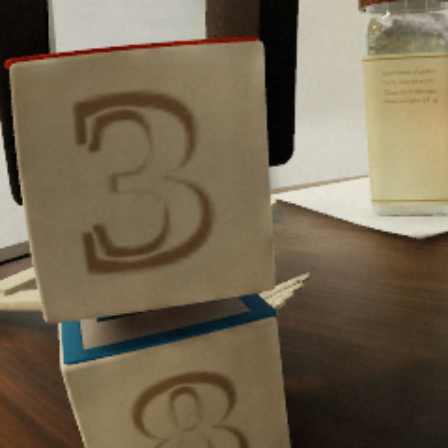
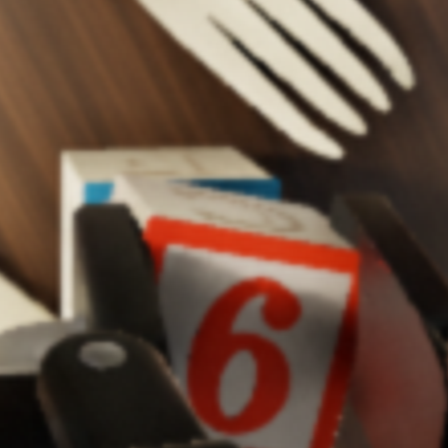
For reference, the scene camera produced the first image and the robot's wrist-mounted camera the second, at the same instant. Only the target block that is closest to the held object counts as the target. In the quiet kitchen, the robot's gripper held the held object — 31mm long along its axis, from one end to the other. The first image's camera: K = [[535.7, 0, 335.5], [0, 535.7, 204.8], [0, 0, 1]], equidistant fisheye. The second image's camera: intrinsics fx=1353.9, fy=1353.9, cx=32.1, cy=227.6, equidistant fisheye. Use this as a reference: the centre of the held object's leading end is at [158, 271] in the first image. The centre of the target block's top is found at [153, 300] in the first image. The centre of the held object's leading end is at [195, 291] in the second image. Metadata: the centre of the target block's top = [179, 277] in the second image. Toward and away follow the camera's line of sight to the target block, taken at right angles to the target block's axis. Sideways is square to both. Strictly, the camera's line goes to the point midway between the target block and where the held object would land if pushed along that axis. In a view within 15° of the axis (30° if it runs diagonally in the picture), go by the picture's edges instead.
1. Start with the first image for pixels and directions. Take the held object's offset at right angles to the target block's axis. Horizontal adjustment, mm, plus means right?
-1.6 mm
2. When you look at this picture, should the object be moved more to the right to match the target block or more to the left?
left
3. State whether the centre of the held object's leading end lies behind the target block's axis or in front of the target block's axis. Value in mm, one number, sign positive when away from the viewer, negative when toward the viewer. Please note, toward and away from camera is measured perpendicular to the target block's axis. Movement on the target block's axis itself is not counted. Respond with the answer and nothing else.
-0.8
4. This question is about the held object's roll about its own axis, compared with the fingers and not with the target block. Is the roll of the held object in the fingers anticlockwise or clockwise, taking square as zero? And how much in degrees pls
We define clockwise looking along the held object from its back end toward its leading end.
clockwise, 12°
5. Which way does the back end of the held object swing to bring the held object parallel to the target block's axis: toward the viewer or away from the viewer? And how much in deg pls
away, 1°
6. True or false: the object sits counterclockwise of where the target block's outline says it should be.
False.
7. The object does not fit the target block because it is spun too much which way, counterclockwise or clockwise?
clockwise
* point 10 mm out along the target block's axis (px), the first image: [141, 234]
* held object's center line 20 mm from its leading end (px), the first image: [139, 130]
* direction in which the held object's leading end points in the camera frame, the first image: [0.06, 0.97, 0.23]
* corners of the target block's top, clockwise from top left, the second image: [76, 182], [281, 178], [277, 368], [78, 375]
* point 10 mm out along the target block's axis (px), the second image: [191, 294]
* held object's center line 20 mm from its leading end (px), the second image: [220, 330]
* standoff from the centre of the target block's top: 4.5 mm
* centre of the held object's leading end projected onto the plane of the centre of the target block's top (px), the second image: [189, 284]
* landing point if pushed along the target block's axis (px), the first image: [164, 300]
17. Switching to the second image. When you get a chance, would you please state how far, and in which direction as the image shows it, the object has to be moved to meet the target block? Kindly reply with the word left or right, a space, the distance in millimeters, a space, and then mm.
left 1.5 mm
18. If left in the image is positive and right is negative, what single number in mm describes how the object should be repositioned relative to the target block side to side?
+1.5 mm
